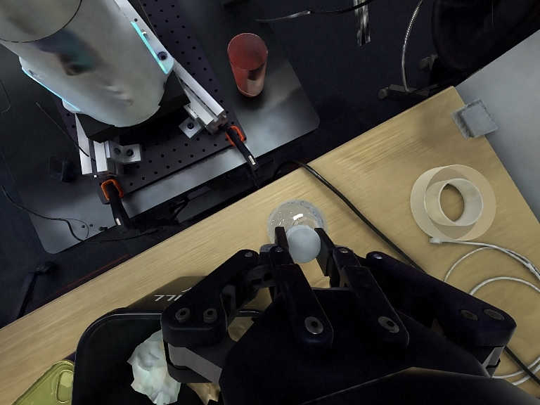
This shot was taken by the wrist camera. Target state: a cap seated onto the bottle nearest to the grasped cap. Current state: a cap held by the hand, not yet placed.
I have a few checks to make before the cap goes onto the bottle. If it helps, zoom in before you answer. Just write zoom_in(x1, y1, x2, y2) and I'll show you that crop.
zoom_in(250, 190, 350, 290)
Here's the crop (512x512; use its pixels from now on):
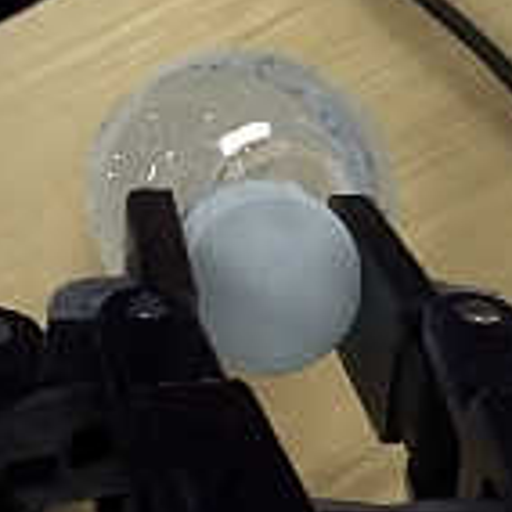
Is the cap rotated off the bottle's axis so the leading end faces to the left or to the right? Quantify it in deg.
0°
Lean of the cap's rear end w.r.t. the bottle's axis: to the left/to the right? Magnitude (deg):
0°
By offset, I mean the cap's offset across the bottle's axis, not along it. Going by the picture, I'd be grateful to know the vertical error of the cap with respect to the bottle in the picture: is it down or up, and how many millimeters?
Down, 7.8 mm
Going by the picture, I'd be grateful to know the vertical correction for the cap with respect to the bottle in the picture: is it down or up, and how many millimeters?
Up, 7.8 mm
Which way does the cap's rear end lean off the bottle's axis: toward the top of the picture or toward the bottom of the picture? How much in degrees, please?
down, 4°
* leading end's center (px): [255, 266]
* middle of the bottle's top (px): [290, 212]
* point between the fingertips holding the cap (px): [244, 245]
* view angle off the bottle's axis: 13°
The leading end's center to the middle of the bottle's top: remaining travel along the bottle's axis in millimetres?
Can't tell exactly when looking along the axis: roughly 0 to 13 mm. A side view would settle it.
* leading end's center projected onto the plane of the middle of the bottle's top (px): [245, 260]
